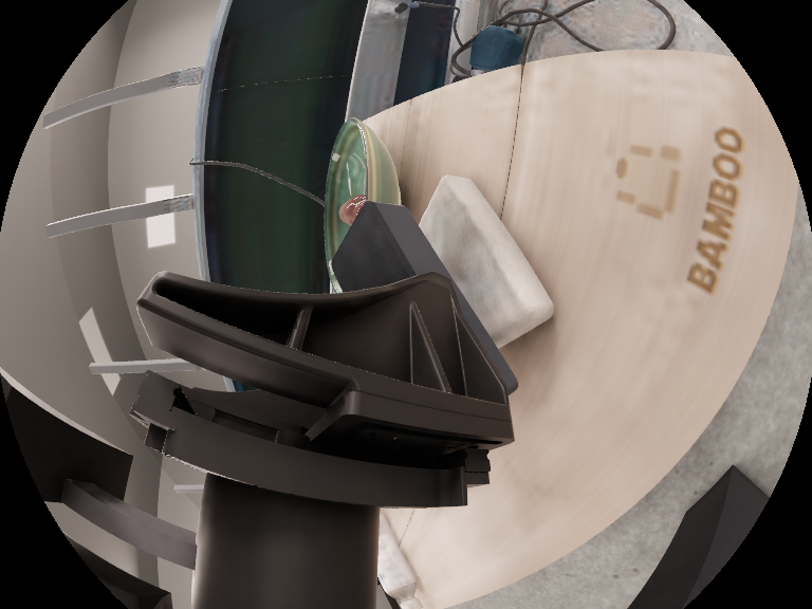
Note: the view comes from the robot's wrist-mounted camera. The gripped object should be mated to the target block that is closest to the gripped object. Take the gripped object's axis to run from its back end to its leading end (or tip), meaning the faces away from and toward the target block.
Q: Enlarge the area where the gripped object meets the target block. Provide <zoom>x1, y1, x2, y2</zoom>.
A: <zoom>190, 50, 690, 550</zoom>
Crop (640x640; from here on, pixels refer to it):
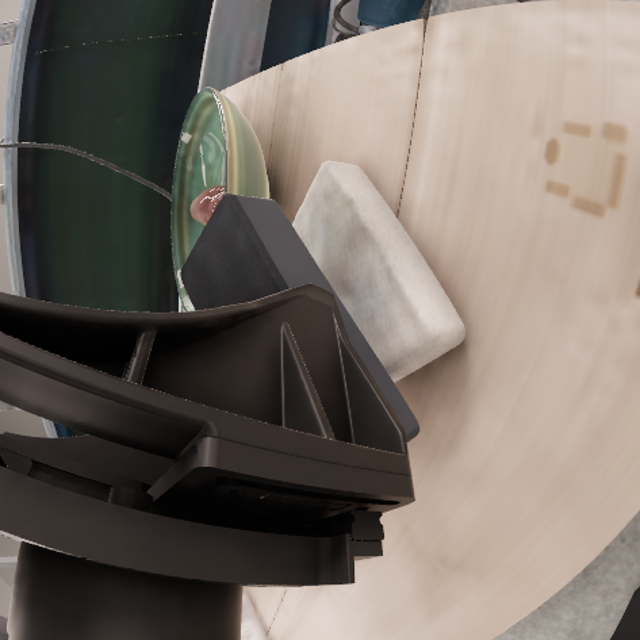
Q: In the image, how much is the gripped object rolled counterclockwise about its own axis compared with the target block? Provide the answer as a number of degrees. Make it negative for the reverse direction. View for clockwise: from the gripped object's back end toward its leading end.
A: 0
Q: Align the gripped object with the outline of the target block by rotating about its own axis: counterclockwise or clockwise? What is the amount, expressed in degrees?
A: 0°
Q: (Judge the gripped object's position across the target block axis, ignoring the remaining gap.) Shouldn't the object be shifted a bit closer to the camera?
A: Yes
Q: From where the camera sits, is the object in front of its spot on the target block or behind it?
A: behind
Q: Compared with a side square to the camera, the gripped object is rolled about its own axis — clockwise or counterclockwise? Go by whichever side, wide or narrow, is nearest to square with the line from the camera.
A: Counterclockwise
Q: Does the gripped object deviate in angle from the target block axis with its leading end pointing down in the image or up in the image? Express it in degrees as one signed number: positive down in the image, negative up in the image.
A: -2
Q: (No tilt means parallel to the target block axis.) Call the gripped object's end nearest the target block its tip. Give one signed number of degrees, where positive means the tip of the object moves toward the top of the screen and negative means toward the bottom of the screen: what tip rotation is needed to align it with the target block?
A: -2
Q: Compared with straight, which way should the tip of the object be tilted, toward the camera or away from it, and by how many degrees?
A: Toward the camera, 16°
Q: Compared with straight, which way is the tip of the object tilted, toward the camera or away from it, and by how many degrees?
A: Away from the camera, 16°
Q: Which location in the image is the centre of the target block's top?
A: [336, 279]
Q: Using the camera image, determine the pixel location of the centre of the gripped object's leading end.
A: [301, 334]
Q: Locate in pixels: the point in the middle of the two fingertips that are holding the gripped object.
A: [285, 328]
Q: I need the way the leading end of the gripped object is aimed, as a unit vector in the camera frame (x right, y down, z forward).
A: [0.75, -0.11, 0.65]
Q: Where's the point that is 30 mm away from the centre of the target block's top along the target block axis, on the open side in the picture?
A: [277, 280]
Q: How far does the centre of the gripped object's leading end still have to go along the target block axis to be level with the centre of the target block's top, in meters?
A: 0.0188 m
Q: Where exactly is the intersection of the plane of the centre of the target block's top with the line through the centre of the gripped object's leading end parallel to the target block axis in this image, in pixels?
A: [336, 330]
